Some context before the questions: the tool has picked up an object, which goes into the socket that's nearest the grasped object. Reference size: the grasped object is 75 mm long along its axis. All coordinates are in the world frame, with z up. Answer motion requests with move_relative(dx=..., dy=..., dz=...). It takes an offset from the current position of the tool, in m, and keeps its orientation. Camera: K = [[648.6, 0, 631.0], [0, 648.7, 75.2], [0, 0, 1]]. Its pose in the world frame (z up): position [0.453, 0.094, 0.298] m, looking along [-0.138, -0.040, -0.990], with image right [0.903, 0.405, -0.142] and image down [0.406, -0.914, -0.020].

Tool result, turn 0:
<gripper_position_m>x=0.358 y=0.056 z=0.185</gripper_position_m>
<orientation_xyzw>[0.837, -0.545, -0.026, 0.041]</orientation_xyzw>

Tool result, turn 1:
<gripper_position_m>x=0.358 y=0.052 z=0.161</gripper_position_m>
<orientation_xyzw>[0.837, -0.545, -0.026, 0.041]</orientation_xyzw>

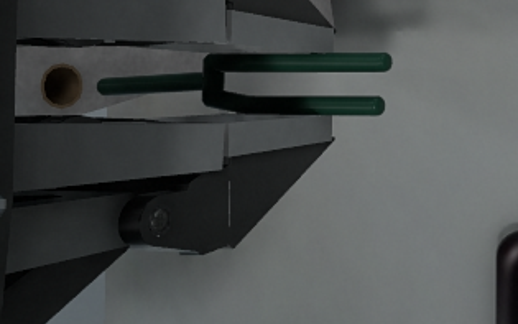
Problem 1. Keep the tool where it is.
move_relative(dx=0.000, dy=0.000, dz=0.000)
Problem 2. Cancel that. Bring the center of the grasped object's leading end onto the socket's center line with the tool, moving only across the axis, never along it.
move_relative(dx=0.000, dy=0.000, dz=-0.002)
